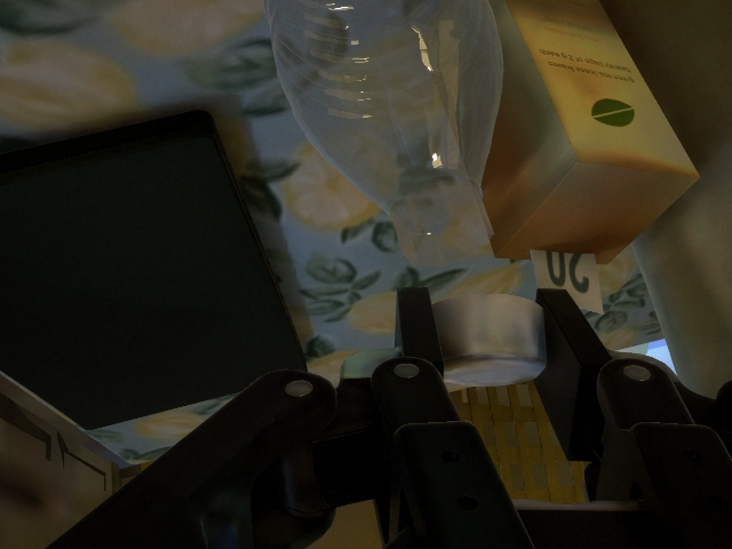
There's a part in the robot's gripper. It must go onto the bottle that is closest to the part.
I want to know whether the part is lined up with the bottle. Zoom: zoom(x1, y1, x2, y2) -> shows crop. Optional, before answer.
zoom(280, 120, 560, 400)
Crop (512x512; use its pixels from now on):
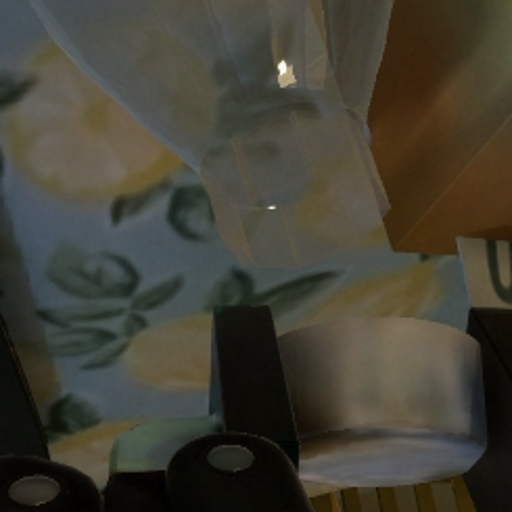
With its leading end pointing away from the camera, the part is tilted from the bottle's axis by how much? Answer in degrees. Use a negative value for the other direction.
-5
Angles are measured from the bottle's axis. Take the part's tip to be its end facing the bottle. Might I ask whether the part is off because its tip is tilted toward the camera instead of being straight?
Yes
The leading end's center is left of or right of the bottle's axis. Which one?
right
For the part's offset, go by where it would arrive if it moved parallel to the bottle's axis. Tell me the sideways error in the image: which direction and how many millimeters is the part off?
Right, 2 mm
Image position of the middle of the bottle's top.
(306, 223)
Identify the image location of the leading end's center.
(368, 353)
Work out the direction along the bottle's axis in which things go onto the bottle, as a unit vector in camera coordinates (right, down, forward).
[-0.20, -0.84, 0.50]
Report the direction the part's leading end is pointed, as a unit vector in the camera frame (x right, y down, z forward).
[0.01, -0.93, 0.38]
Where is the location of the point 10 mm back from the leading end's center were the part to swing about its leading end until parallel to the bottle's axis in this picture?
(391, 424)
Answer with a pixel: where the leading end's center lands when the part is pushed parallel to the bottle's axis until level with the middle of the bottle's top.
(324, 219)
